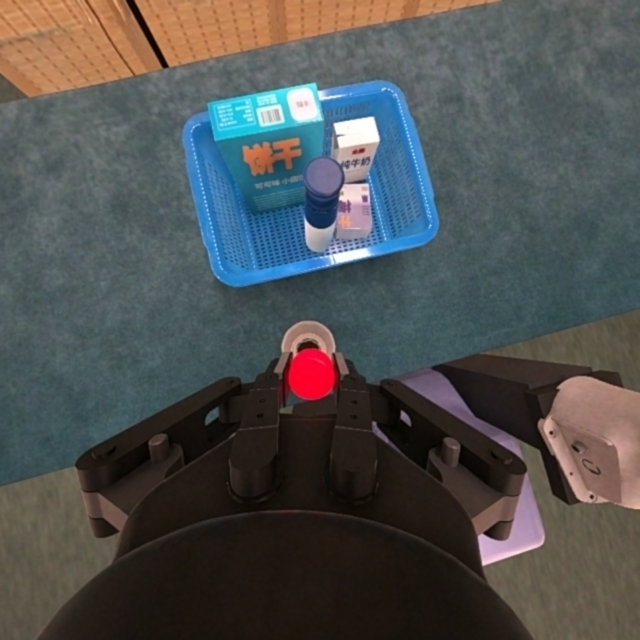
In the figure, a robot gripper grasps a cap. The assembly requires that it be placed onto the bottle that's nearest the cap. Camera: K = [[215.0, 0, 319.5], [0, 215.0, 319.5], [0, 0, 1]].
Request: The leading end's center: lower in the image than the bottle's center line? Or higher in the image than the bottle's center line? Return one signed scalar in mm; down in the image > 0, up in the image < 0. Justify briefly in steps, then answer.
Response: Leading end at (311, 367), bottle at (308, 352)
Gap along the axis ≈ 30.6 mm
Pushed straight on, it lands at (311, 361)
Its miss has a component of 9.1 px down in the image
Scale that way ≈ 1.2 px/mm
Offset = 9.1 / 1.2 = 7.6 mm
Answer: 7.6
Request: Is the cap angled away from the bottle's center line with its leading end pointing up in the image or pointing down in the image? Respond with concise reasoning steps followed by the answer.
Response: Leading end at (311, 367)
10 mm back along its center line: (311, 374)
If it were straight, that would be at (311, 370)
The difference has a component of 4.8 px down in the image
At about 1.55 px/mm, that's 4.8 / 1.55 = 3.1 mm
Its tail end leans asin(3.1 / 10) = 18° that way, so its leading end points up in the image
Answer: Up
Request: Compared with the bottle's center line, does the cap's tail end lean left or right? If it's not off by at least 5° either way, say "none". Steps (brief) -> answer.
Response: Leading end at (311, 367)
10 mm back along its center line: (311, 374)
If it were straight, that would be at (311, 370)
The difference has a component of 0.2 px left
At about 1.53 px/mm, that's 0.2 / 1.53 = 0.1 mm
Its tail end leans asin(0.1 / 10) = 1° that way, so its leading end points right
Answer: none
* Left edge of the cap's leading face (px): (290, 367)
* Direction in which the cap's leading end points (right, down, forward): [-0.03, -0.25, 0.97]
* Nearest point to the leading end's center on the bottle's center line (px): (308, 356)
